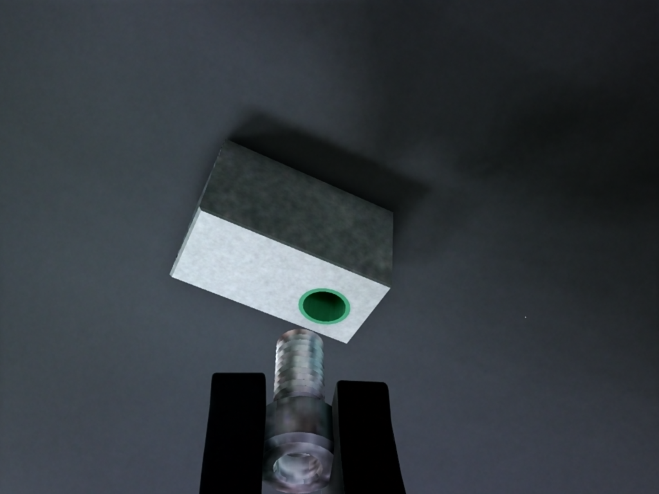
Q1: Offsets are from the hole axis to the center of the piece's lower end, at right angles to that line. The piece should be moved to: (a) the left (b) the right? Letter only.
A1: b
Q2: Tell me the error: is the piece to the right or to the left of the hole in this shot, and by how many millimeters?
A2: To the left, 3 millimeters
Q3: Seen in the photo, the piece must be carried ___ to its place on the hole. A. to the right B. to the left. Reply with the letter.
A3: A
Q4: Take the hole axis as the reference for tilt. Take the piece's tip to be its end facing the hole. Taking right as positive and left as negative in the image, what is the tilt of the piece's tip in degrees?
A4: -6°
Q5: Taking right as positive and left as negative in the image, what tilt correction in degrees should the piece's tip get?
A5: 6°
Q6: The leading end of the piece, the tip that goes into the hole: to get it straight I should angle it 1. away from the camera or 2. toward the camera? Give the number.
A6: 2
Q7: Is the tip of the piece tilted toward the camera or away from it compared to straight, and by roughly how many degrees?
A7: Away from the camera, 7°
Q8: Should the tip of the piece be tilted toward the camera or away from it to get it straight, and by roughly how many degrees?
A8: Toward the camera, 7°
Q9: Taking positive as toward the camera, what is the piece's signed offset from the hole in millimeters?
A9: +9 mm
